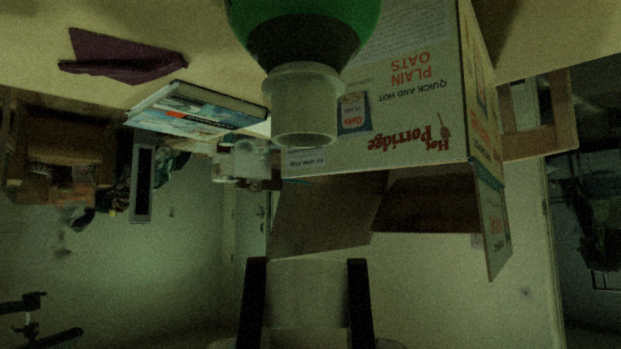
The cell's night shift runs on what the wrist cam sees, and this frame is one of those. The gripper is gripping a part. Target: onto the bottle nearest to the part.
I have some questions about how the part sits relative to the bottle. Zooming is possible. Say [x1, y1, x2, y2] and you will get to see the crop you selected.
[130, 79, 400, 349]
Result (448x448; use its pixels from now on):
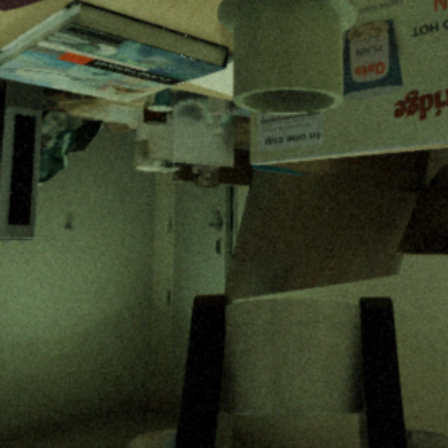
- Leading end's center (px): [293, 309]
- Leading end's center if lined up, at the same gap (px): [290, 311]
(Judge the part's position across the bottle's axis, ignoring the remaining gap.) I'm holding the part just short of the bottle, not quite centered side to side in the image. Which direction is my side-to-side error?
Rightward.
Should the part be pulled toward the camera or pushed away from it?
pulled
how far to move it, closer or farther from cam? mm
closer, 3.2 mm
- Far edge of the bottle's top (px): [288, 114]
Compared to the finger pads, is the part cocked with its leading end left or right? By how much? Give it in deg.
0 degrees
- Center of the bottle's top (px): [288, 102]
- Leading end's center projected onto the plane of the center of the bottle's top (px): [291, 105]
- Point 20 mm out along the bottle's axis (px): [289, 189]
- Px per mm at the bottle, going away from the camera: 1.1
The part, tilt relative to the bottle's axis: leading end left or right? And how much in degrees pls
1 degree right
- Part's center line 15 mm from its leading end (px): [293, 382]
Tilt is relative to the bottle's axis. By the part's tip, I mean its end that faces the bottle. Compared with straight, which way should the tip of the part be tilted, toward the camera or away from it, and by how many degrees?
Toward the camera, 16°
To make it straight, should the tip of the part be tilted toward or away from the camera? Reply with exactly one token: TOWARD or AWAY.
TOWARD
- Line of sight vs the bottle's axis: 76 degrees
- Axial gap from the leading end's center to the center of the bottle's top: 46.3 mm
